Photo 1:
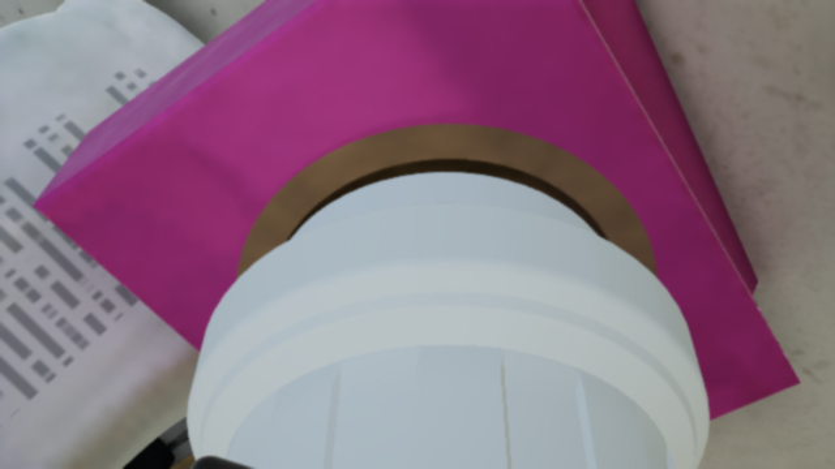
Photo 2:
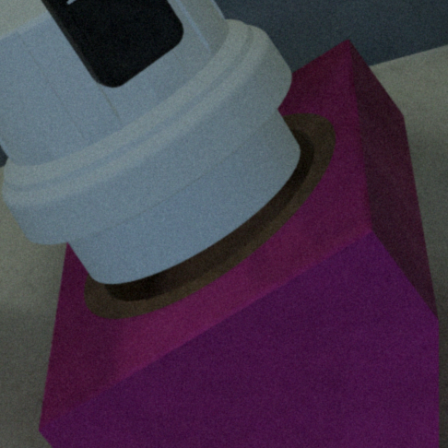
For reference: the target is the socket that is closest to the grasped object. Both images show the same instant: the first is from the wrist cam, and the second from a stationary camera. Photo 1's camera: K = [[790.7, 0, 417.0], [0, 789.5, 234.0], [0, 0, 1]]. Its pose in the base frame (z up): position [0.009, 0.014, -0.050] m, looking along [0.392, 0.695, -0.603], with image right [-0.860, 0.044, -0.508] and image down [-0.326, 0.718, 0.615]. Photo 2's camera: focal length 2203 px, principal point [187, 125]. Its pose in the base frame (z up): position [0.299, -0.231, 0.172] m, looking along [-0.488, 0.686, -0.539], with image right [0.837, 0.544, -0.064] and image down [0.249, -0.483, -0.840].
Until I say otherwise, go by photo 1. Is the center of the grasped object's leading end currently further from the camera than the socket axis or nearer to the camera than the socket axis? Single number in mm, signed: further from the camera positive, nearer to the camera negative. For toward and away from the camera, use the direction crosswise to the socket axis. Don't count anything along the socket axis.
-3.0
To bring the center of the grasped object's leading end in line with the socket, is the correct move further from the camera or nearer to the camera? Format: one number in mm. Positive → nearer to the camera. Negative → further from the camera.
-3.0
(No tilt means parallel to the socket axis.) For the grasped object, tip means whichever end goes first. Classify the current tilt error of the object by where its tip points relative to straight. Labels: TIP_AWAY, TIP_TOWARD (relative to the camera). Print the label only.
TIP_TOWARD
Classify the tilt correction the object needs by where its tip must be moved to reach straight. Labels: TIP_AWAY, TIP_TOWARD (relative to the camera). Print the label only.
TIP_AWAY
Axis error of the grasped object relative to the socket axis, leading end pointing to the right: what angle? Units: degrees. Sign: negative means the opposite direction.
1
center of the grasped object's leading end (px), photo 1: [444, 312]
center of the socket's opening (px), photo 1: [445, 312]
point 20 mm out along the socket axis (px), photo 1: [449, 396]
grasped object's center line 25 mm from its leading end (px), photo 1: [445, 437]
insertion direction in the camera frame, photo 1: [0.00, -0.56, 0.83]
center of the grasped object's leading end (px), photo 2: [194, 209]
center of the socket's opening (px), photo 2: [207, 212]
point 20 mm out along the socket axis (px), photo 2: [159, 149]
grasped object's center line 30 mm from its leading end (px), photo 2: [128, 105]
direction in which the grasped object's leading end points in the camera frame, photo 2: [0.51, 0.81, 0.28]
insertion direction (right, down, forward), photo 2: [0.57, 0.75, 0.33]
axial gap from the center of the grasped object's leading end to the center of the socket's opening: 3.6 mm
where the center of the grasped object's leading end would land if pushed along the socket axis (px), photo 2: [202, 220]
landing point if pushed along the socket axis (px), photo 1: [443, 298]
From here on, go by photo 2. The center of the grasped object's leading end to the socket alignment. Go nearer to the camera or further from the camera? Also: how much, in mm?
further, 2.2 mm
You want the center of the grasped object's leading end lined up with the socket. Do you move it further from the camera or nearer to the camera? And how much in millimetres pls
further, 2.2 mm
